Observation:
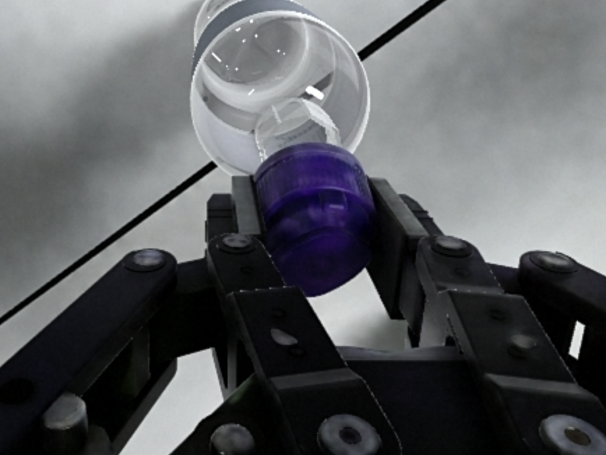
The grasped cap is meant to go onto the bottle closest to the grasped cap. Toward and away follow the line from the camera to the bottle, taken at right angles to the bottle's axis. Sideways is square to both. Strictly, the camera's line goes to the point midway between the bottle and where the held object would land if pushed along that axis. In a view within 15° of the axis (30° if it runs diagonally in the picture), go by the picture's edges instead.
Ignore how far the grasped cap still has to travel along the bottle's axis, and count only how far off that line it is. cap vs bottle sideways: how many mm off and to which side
2 mm, left
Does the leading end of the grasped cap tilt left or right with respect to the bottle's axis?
right
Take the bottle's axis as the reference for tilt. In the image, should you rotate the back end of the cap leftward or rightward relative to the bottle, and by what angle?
Rightward, 8°
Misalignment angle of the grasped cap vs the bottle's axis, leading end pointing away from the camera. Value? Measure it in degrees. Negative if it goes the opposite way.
-17
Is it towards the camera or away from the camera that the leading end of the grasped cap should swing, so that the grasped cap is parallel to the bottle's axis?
away
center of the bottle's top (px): (301, 154)
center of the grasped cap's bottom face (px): (307, 186)
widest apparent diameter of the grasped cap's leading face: 115 px
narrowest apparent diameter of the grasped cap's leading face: 83 px
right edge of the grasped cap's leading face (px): (364, 169)
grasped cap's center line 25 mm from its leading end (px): (321, 256)
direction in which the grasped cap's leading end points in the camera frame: [0.01, -0.62, 0.79]
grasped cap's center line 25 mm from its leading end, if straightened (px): (325, 230)
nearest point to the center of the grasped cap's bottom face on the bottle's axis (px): (314, 183)
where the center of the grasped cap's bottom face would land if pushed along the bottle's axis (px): (295, 157)
